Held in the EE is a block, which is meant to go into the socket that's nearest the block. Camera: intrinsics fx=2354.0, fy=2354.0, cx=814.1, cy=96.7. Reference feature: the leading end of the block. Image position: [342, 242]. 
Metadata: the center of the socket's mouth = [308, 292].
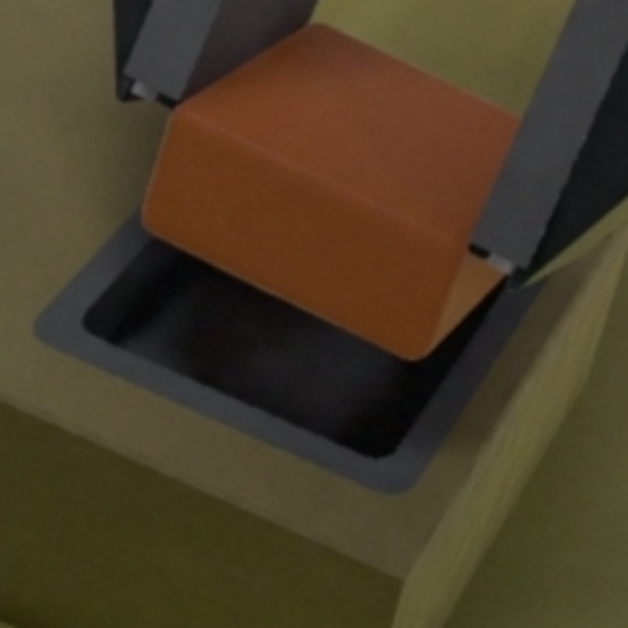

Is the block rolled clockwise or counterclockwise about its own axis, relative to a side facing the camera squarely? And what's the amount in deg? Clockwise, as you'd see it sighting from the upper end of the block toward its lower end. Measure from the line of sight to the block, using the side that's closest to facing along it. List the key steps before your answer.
Across its lower end, its midline runs from [208, 176] to [477, 309]
Square to the camera, that would run from [192, 194] to [488, 289]
So it's rolled about 17° clockwise
Answer: Clockwise, 17°
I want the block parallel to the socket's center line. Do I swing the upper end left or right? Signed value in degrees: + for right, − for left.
-6
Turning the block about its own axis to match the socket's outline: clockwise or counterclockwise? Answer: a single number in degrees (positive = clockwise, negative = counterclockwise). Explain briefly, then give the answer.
Across its lower end, its midline runs from [208, 176] to [477, 309]
Matched to the socket, that would run from [205, 179] to [479, 306]
So it's rolled about 2° clockwise
Answer: -2
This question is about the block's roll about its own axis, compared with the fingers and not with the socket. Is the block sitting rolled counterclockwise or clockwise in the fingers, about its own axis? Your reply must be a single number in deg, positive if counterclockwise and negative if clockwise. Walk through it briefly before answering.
Across its lower end, its midline runs from [208, 176] to [477, 309]
Square in the fingers, that would run from [207, 177] to [477, 309]
So it's rolled about 0°
Answer: 0
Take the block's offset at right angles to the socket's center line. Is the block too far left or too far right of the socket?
right
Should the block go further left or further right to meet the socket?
left
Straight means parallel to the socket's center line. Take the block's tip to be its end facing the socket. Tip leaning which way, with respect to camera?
Toward the camera.
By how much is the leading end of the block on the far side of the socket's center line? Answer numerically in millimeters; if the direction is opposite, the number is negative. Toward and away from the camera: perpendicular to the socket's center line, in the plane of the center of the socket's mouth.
0.3
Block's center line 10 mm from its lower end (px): [370, 159]
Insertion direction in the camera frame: [-0.27, 0.76, 0.59]
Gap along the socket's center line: 7.4 mm
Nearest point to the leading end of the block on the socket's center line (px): [319, 240]
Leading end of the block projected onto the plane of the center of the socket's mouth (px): [330, 295]
